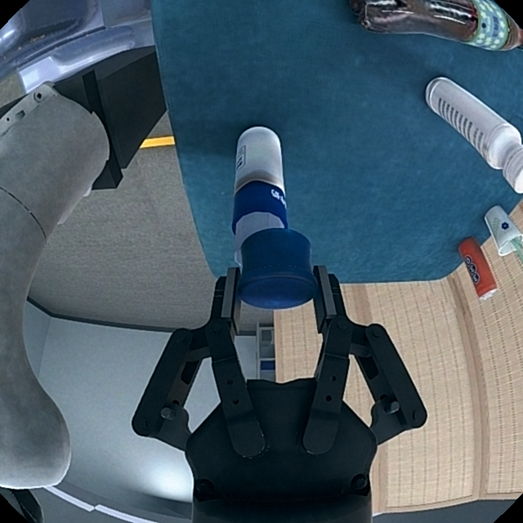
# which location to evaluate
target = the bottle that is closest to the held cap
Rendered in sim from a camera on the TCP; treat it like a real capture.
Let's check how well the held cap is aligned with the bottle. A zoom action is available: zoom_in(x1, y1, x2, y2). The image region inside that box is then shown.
zoom_in(210, 150, 380, 320)
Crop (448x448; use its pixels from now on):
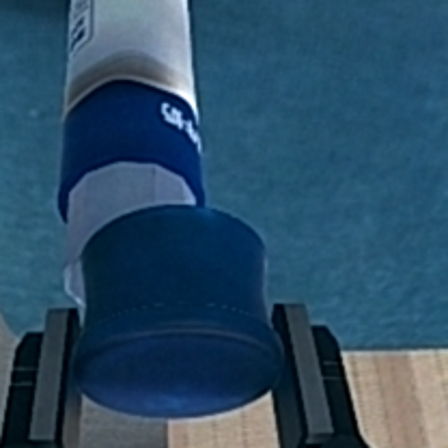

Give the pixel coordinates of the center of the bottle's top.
x=132, y=282

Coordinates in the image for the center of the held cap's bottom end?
x=173, y=264

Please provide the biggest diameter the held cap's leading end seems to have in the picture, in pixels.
187 px

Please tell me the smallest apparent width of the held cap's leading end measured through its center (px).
110 px

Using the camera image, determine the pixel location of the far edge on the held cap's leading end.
x=172, y=313

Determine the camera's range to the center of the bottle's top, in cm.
18.0 cm

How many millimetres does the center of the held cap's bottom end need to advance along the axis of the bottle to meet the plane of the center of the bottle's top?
9 mm

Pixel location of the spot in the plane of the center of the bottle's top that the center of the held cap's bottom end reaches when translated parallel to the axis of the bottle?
x=172, y=237

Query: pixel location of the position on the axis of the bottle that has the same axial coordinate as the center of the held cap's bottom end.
x=132, y=308

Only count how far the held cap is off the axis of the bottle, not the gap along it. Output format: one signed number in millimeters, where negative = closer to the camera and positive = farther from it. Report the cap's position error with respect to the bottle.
-20

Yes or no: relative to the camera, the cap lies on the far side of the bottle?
No

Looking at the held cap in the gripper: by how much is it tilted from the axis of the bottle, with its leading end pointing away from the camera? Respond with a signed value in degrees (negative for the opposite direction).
+1

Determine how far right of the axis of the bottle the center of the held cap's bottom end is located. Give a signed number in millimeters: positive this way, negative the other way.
+11

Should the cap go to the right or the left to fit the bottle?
It should go to the left.

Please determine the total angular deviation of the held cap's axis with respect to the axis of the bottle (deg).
1°
